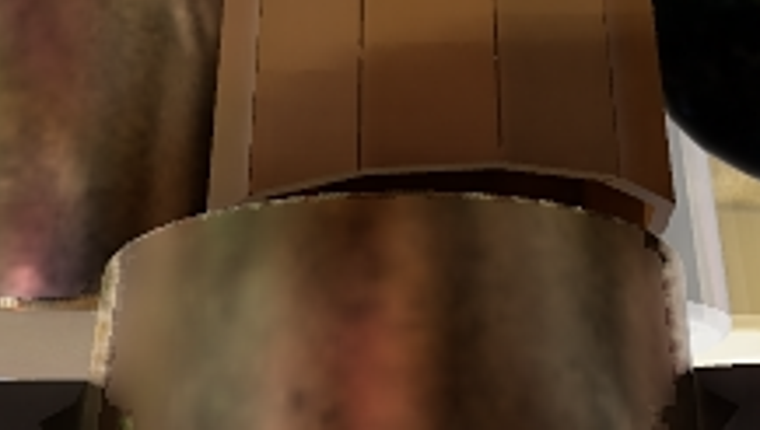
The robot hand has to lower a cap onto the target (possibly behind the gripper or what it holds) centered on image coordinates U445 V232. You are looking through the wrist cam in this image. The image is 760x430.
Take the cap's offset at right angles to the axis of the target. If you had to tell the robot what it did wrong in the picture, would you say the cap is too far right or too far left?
I'd say it's too far left.

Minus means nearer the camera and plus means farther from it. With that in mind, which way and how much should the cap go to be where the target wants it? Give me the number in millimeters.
+2.0 mm

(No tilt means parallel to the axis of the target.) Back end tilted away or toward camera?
toward

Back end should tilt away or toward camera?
away
